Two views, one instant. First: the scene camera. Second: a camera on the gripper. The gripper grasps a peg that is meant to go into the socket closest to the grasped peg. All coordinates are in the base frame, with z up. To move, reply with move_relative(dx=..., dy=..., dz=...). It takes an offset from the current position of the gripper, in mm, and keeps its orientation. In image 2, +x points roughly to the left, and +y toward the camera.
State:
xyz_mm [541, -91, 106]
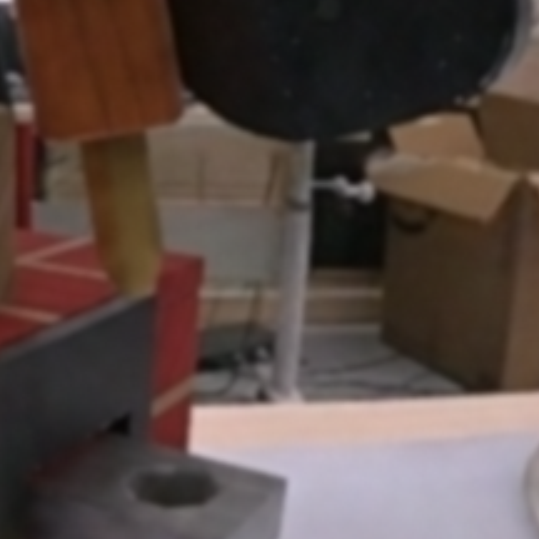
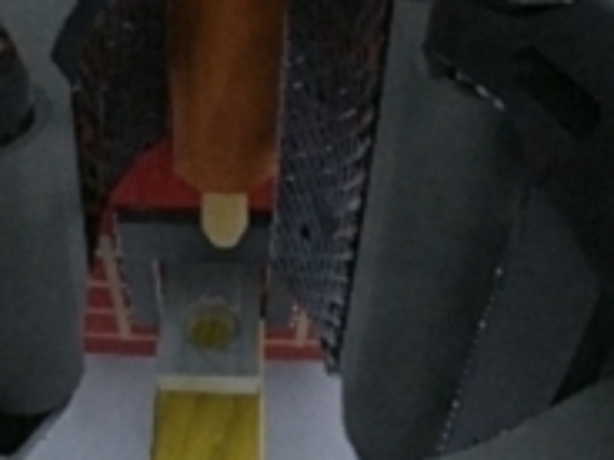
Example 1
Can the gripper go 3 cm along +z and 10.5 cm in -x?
move_relative(dx=-105, dy=0, dz=30)
